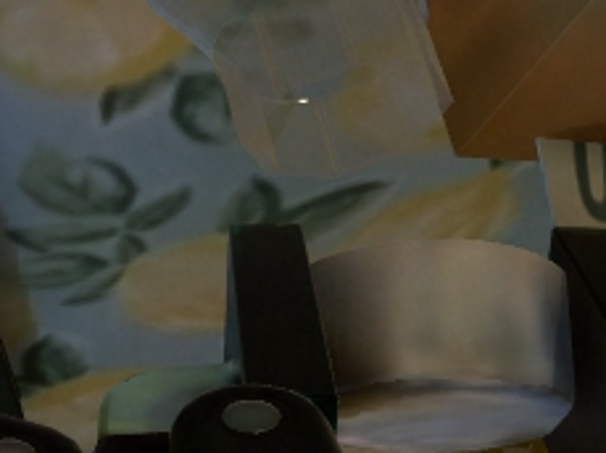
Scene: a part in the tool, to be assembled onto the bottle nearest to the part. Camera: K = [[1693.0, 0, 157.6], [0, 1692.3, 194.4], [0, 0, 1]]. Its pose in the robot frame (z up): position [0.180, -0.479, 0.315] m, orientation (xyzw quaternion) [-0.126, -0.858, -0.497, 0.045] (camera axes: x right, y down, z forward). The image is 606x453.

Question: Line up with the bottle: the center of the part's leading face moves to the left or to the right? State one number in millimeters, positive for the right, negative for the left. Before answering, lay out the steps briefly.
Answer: Leading end at (424, 284), bottle at (346, 121)
Gap along the axis ≈ 20.4 mm
Pushed straight on, it lands at (370, 116)
Its miss has a component of 23.8 px to the right
Scale that way ≈ 9.56 px/mm
Offset = 23.8 / 9.56 = 2.5 mm
Final answer: -2.5

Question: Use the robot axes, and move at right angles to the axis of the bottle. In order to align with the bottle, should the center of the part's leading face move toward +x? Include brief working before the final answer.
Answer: Move to the right ≈ -2.5 mm, along [-1.00, -0.09, 0.00]
Move away from the viewer ≈ -0.6 mm, along [-0.09, 1.00, 0.00]
x: -2.5 × -1.0 + -0.6 × -0.09 = 2.6 mm
Final answer: yes

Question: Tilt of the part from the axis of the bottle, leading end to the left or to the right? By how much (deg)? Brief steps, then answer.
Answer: Leading end at (424, 284)
10 mm back along its center line: (429, 381)
If it were straight, that would be at (454, 374)
The difference has a component of 25.3 px to the left
At about 10.42 px/mm, that's 25.3 / 10.42 = 2.4 mm
Its rear end leans asin(2.4 / 10) = 14° that way, so its leading end points to the right
Final answer: 14° right

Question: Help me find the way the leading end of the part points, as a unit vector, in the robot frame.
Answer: [-0.23, -0.11, -0.97]

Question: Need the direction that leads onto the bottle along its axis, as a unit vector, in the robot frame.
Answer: [0.00, 0.00, -1.00]

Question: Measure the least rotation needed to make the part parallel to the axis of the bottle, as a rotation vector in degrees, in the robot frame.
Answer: [6, -14, 0]

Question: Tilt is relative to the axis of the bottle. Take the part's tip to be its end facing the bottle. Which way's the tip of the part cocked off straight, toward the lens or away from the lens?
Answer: Toward

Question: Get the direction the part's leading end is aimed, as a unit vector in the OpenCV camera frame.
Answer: [0.01, -0.93, 0.38]
